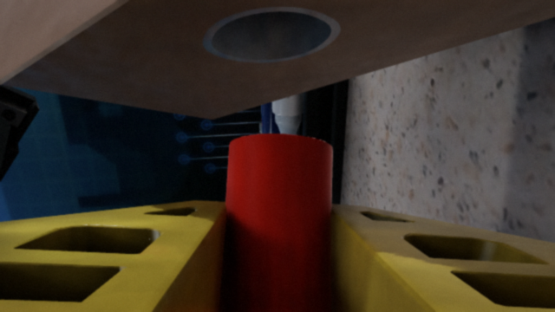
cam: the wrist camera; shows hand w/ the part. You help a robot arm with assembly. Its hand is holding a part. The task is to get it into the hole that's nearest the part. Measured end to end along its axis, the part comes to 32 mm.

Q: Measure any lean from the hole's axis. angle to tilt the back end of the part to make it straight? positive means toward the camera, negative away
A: -5°
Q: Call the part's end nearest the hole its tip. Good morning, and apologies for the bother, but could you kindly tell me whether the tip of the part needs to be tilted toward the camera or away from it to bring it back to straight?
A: Toward
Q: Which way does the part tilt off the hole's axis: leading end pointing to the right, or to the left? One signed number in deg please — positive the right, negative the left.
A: 7
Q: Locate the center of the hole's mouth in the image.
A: [271, 38]
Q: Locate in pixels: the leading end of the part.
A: [280, 146]
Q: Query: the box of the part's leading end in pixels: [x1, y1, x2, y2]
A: [229, 132, 332, 157]
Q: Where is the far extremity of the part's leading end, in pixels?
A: [281, 157]
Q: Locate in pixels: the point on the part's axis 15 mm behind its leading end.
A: [276, 248]
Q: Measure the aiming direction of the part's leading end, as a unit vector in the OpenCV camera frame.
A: [0.04, -0.98, 0.22]
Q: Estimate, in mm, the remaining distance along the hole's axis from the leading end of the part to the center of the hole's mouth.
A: 16.9 mm
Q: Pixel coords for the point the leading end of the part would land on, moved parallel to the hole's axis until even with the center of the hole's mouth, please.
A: [271, 40]
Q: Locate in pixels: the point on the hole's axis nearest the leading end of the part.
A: [280, 146]
